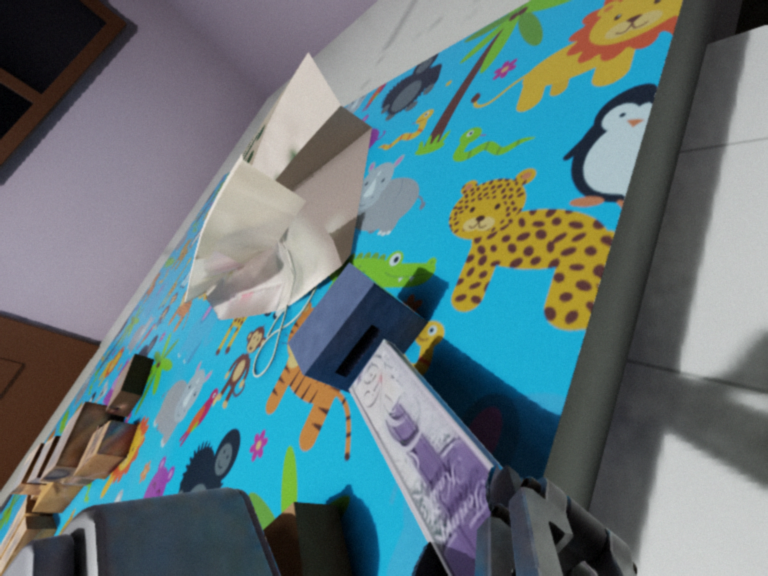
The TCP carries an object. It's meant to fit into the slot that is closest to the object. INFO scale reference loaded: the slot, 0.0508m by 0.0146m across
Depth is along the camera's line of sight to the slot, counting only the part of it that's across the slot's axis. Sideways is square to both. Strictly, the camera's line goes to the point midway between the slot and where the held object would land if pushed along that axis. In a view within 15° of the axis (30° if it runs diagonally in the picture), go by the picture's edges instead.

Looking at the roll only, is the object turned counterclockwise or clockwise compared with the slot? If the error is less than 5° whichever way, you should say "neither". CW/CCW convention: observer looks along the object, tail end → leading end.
neither
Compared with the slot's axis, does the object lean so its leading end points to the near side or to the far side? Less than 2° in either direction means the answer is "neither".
far side
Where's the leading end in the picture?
(371, 366)
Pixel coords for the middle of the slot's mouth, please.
(358, 351)
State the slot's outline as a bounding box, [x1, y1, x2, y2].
[334, 324, 382, 377]
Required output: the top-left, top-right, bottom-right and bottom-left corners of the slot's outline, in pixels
(371, 324), (382, 330), (346, 377), (334, 372)
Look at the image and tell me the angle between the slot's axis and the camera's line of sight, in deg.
43°
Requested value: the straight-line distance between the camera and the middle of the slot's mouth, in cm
27.9 cm
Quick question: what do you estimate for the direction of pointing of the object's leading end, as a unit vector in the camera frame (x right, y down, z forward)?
[-0.41, -0.35, 0.84]
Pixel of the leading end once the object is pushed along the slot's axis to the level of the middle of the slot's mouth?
(359, 350)
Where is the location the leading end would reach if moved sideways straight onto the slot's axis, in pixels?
(370, 366)
